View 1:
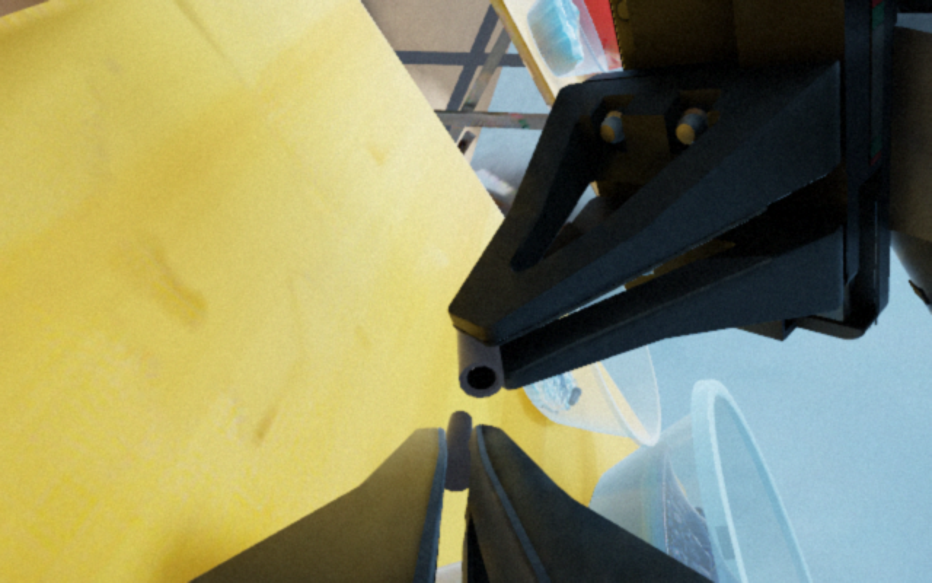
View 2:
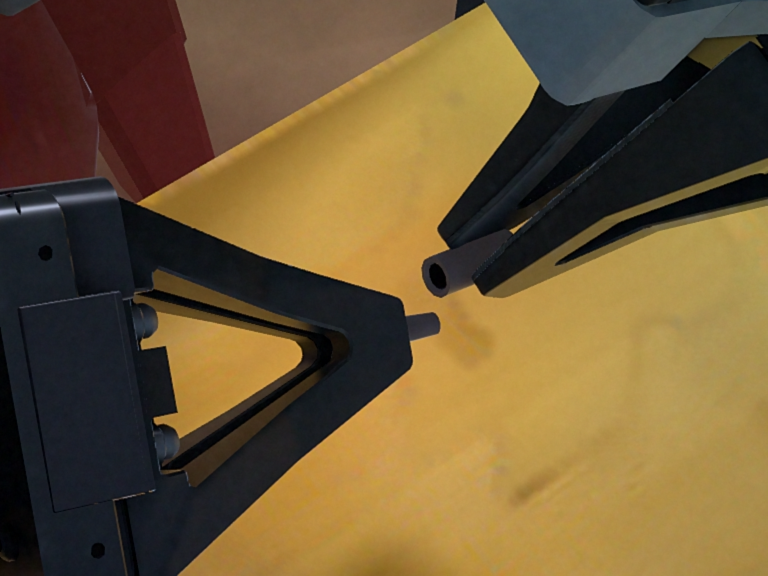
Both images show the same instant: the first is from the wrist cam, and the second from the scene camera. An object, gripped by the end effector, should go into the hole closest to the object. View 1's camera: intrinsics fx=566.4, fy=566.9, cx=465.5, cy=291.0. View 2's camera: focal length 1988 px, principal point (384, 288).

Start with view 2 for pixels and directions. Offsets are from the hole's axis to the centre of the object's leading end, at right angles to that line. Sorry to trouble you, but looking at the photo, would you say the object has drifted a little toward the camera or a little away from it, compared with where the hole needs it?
away
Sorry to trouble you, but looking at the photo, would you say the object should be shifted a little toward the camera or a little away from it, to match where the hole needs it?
toward
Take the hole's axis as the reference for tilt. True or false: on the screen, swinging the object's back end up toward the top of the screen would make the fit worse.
True
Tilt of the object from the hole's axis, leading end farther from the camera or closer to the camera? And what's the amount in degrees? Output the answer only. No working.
4° closer
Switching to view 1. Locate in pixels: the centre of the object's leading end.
(460, 420)
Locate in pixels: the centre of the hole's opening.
(481, 380)
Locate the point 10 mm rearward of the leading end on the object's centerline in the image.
(457, 453)
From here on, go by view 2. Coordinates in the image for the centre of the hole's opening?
(436, 277)
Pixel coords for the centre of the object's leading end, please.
(434, 323)
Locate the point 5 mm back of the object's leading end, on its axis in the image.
(413, 327)
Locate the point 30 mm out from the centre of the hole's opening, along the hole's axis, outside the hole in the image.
(314, 323)
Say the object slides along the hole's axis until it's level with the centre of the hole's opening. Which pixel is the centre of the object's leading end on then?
(439, 321)
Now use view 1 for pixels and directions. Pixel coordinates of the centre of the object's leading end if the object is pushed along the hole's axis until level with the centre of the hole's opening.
(460, 415)
